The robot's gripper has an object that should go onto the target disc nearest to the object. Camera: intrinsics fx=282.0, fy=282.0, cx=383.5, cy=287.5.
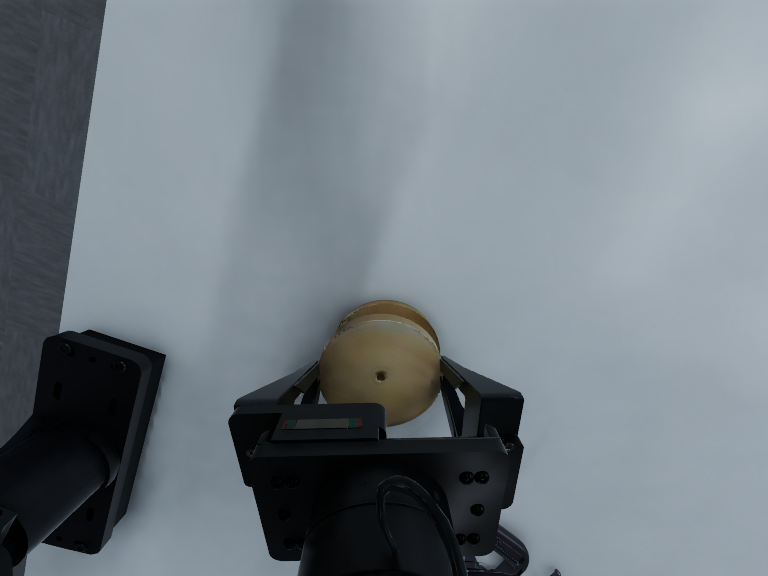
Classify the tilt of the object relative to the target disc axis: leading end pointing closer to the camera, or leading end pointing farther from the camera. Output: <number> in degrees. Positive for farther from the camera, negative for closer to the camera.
-6
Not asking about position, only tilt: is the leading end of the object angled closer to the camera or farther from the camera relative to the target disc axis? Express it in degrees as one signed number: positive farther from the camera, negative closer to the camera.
-6
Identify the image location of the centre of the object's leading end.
[380, 368]
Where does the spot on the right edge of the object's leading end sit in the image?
[440, 366]
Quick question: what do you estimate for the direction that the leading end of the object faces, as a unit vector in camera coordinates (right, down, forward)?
[-0.02, -0.32, 0.95]
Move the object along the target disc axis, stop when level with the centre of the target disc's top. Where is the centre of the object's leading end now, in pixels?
[380, 357]
